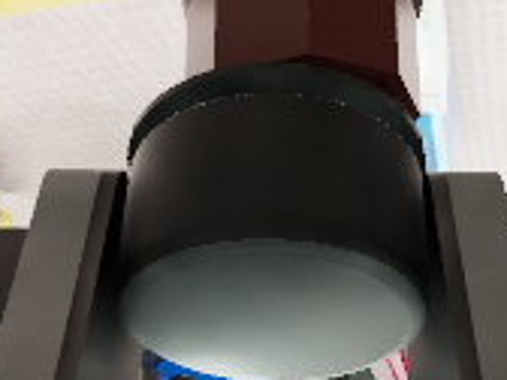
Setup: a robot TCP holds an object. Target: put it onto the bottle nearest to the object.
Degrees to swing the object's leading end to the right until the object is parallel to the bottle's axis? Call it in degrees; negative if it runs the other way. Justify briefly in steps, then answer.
Leading end at (277, 166)
10 mm back along its center line: (274, 250)
If it were straight, that would be at (277, 260)
The difference has a component of 2.3 px to the left
At about 10.39 px/mm, that's 2.3 / 10.39 = 0.2 mm
Its tail end leans asin(0.2 / 10) = 1° that way, so its leading end points to the right
Final answer: -1
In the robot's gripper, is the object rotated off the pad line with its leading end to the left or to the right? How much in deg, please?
right, 1 deg
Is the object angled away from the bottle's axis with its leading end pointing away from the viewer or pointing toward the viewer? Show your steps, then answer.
If it were straight, the object would be seen about 66° from end-on
It's seen about 53° from end-on
Its tail end leans 66 - 53 = 13° toward the viewer, so its leading end points away from the viewer
Final answer: away
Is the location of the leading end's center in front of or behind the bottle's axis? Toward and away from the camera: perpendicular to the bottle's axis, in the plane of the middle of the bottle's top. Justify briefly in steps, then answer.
Leading end at (277, 166), bottle at (303, 116)
Gap along the axis ≈ 4.7 mm
Pushed straight on, it lands at (277, 124)
Its miss has a component of 7.8 px away from the viewer
Scale that way ≈ 4.49 px/mm
Offset = 7.8 / 4.49 = 1.7 mm
Final answer: behind
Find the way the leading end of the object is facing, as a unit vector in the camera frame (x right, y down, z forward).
[0.01, -0.86, 0.51]
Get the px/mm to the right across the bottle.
9.9
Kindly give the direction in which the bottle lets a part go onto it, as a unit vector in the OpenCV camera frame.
[-0.01, -0.95, 0.30]
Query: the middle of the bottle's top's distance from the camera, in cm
8.8 cm
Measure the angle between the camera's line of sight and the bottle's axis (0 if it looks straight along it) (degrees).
63 deg
